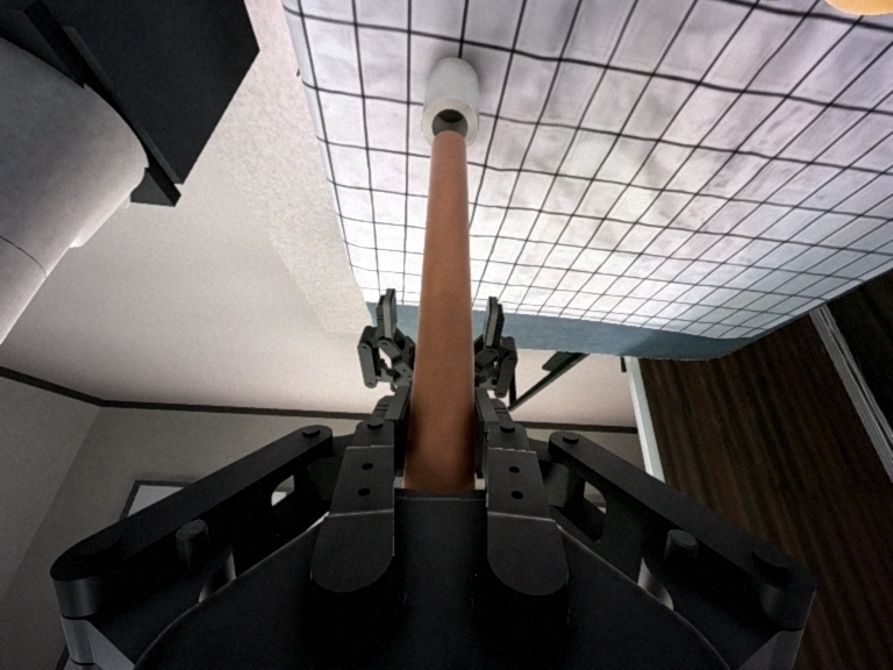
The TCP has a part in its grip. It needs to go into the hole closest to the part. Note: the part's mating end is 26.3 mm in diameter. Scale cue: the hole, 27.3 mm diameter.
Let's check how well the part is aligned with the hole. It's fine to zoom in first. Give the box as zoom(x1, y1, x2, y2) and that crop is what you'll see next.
zoom(380, 70, 570, 260)
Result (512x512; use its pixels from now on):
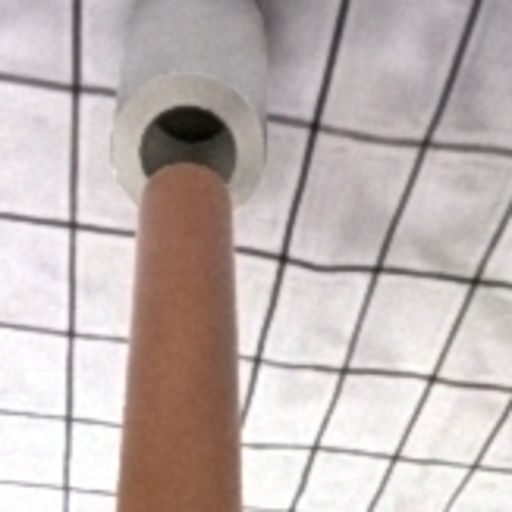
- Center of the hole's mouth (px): (188, 156)
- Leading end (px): (185, 208)
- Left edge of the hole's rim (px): (138, 152)
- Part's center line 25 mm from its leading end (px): (183, 259)
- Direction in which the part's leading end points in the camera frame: [0.02, -0.83, 0.56]
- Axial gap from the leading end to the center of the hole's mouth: 17.1 mm
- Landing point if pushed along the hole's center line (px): (187, 170)
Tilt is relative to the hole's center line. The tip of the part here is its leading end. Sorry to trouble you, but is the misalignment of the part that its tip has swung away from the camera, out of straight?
Yes
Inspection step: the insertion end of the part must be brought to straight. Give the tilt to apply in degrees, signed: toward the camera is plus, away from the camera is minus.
7°
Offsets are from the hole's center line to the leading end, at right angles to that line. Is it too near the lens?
No
